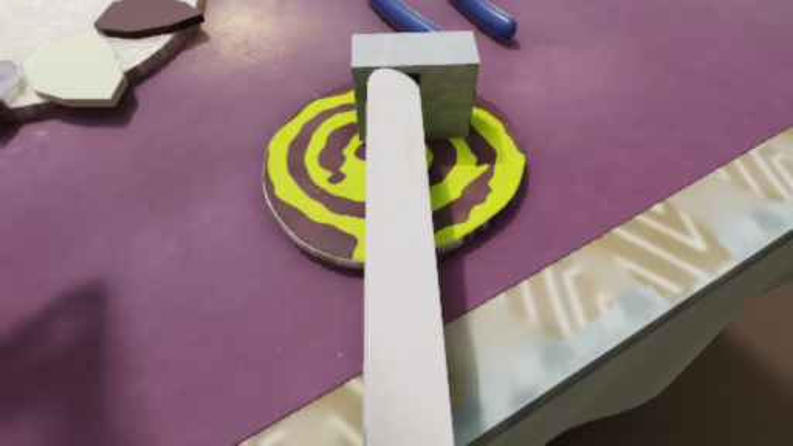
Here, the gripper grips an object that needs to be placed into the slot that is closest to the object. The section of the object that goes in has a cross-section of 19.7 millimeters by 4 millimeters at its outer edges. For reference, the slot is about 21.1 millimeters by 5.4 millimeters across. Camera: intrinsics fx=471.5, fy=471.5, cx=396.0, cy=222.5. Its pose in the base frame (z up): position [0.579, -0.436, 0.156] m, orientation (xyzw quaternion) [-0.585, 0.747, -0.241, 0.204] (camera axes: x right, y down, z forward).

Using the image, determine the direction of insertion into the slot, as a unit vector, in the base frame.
[0.98, -0.20, 0.00]
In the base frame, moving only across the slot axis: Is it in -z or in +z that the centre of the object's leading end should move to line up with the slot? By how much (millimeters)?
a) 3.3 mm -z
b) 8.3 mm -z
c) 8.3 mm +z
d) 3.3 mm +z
a
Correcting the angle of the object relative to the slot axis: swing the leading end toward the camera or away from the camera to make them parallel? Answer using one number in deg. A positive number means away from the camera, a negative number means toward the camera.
-1
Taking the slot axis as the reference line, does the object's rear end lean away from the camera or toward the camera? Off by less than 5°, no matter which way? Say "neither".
neither
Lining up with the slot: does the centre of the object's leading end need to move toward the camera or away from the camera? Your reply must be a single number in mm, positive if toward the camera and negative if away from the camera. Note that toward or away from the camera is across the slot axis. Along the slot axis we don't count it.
-3.3
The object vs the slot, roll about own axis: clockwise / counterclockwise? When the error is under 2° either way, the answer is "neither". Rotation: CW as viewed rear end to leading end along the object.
Clockwise
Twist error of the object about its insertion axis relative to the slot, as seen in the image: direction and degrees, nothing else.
clockwise 20°
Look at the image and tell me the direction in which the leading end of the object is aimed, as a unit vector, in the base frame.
[0.98, -0.20, -0.01]
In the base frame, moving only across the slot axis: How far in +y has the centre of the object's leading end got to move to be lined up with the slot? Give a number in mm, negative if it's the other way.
-0.4
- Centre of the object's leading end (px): (393, 74)
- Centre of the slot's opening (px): (394, 79)
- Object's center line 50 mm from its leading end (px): (396, 168)
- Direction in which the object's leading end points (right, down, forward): [-0.03, -0.79, 0.61]
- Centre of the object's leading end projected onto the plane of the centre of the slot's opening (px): (392, 72)
